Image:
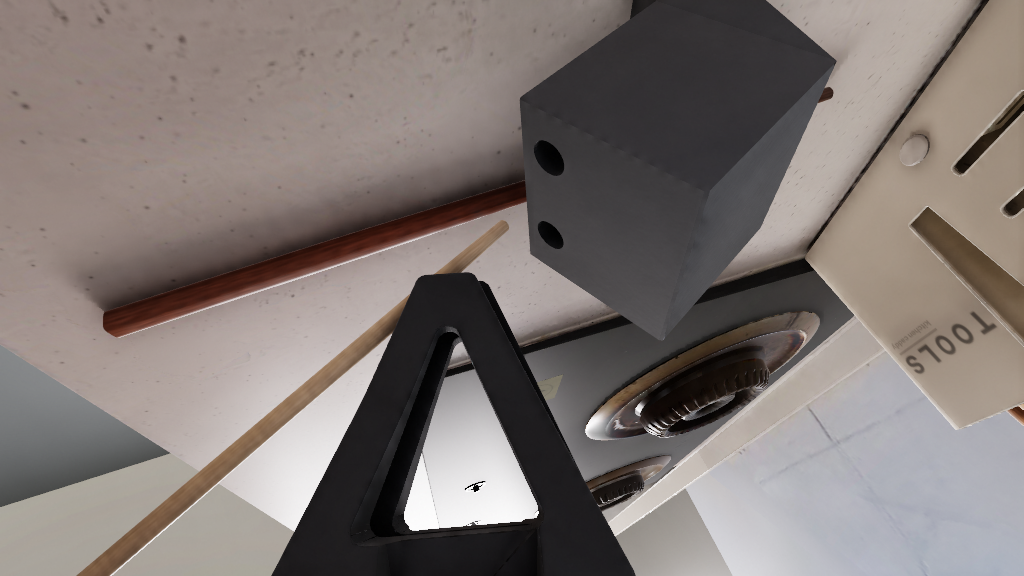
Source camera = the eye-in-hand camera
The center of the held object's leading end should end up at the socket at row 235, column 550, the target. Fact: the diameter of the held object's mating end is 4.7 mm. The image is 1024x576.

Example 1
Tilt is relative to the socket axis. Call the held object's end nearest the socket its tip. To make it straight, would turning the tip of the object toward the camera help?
No

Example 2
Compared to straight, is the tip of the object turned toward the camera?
Yes

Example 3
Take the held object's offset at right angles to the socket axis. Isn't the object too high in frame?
Yes

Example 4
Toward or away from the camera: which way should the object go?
Toward the camera

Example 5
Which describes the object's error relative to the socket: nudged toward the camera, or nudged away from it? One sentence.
It's nudged away from the camera.

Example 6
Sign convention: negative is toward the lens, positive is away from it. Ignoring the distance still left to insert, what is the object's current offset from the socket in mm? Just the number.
6.2
